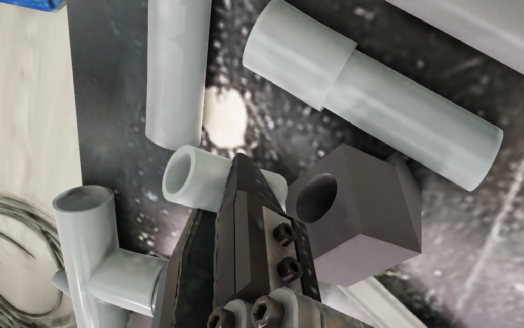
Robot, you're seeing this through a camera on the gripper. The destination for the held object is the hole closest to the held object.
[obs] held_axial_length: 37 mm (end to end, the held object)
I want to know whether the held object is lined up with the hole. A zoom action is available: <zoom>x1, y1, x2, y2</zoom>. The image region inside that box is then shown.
<zoom>100, 28, 400, 328</zoom>
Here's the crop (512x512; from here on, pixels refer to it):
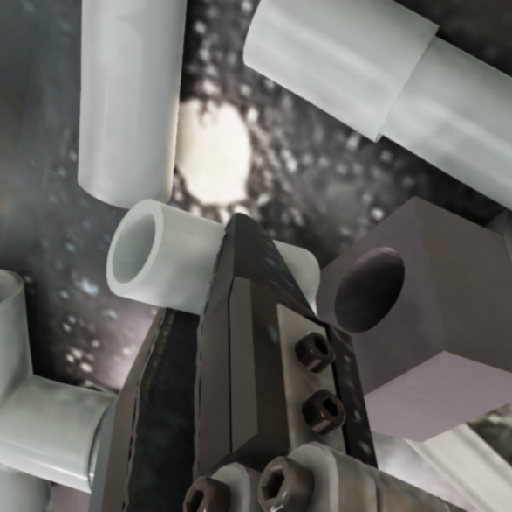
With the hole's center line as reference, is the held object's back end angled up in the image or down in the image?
Down
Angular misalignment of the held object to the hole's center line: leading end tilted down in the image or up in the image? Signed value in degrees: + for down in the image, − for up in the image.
-2
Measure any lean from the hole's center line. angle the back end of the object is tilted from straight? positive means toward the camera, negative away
+12°
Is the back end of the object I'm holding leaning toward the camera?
Yes.
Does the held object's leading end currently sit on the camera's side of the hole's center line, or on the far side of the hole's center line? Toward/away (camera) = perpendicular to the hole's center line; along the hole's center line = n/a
Far side
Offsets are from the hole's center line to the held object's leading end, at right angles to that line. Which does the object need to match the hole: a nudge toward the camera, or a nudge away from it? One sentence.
It needs a nudge toward the camera.
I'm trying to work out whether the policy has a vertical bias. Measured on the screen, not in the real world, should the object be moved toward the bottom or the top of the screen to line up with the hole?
Top
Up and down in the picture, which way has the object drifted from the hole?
Down
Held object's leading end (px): [283, 288]
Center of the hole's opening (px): [367, 289]
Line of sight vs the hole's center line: 53°
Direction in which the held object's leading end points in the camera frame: [0.72, 0.26, 0.64]
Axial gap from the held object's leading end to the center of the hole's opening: 19.3 mm
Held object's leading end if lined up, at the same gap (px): [296, 264]
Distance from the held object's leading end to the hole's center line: 6.1 mm
